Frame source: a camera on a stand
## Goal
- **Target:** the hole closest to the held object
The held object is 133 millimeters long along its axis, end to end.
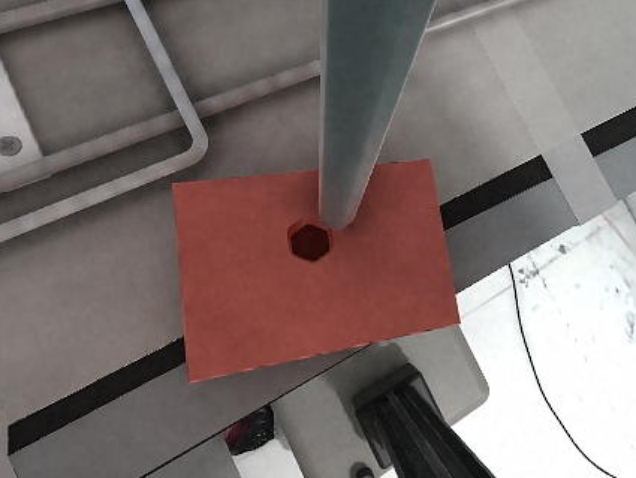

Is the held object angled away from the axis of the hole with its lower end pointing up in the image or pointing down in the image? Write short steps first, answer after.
Lower end at [336, 213]
50 mm back along its center line: [363, 68]
If it were straight, that would be at [375, 127]
The difference has a component of 59.9 px up in the image
At about 9.55 px/mm, that's 59.9 / 9.55 = 6.3 mm
Its top leans asin(6.3 / 50) = 7° that way, so its lower end points down in the image
Final answer: down
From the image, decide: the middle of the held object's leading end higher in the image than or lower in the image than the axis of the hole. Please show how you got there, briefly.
Lower end at [336, 213], hole at [310, 238]
Gap along the axis ≈ 4.6 mm
Pushed straight in, it lands at [334, 216]
Its miss has a component of 22.1 px up in the image
Scale that way ≈ 4.0 px/mm
Offset = 22.1 / 4.0 = 5.5 mm
Final answer: higher
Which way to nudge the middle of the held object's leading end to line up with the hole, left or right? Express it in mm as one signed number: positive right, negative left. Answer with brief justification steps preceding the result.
Lower end at [336, 213], hole at [310, 238]
Gap along the axis ≈ 4.6 mm
Pushed straight in, it lands at [334, 216]
Its miss has a component of 23.5 px right
Scale that way ≈ 4.08 px/mm
Offset = 23.5 / 4.08 = 5.8 mm
Final answer: -5.8
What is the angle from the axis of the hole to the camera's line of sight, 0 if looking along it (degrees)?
5°
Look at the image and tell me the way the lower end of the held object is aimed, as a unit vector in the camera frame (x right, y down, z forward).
[-0.18, 0.29, 0.94]
